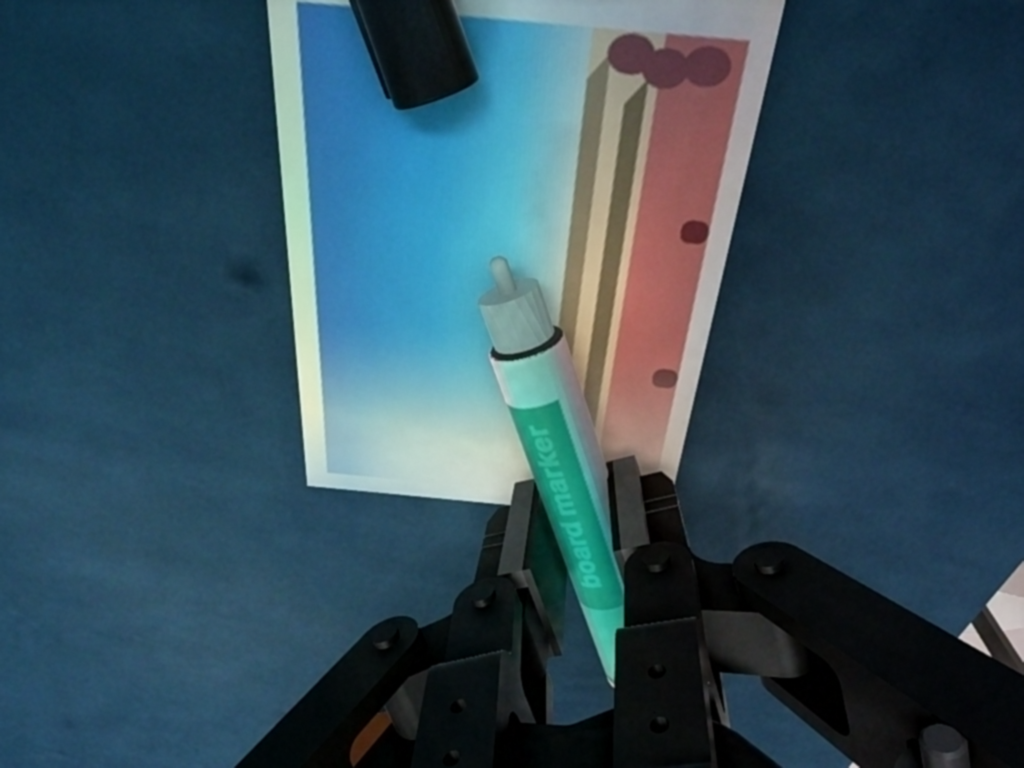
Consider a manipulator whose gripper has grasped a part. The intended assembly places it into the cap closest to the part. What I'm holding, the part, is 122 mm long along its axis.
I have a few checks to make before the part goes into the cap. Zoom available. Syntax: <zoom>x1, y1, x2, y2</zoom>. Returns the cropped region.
<zoom>220, 0, 780, 560</zoom>
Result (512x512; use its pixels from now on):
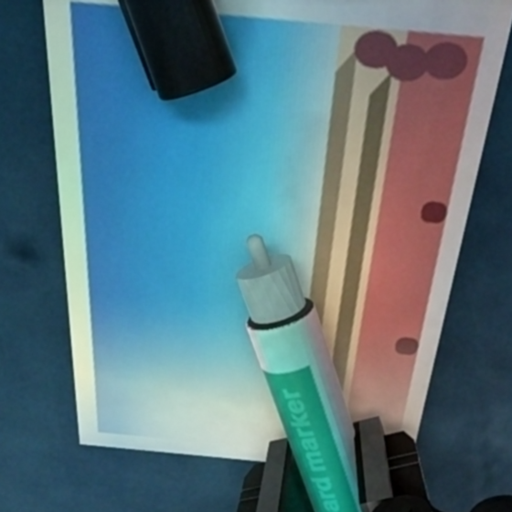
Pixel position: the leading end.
(252, 234)
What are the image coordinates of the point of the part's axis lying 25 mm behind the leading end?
(287, 336)
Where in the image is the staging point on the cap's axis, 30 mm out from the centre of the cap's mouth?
(247, 224)
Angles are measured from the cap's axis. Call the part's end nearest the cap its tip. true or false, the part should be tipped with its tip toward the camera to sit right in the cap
true
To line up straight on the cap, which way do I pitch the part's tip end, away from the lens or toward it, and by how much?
Toward the lens, 4°
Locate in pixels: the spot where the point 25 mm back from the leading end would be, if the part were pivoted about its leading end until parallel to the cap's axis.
(286, 333)
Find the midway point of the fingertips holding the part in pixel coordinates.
(334, 474)
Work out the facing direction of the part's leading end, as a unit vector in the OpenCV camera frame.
[-0.31, -0.86, -0.41]
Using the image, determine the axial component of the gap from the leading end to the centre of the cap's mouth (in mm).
30 mm
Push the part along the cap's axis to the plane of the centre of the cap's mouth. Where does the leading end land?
(202, 90)
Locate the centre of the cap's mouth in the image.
(199, 86)
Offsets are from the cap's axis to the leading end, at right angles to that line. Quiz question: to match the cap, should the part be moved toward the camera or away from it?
Away from it
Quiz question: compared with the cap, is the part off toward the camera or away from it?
Toward it
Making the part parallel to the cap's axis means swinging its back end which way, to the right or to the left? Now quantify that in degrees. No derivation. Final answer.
0 deg
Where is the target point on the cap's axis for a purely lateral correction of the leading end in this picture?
(247, 226)
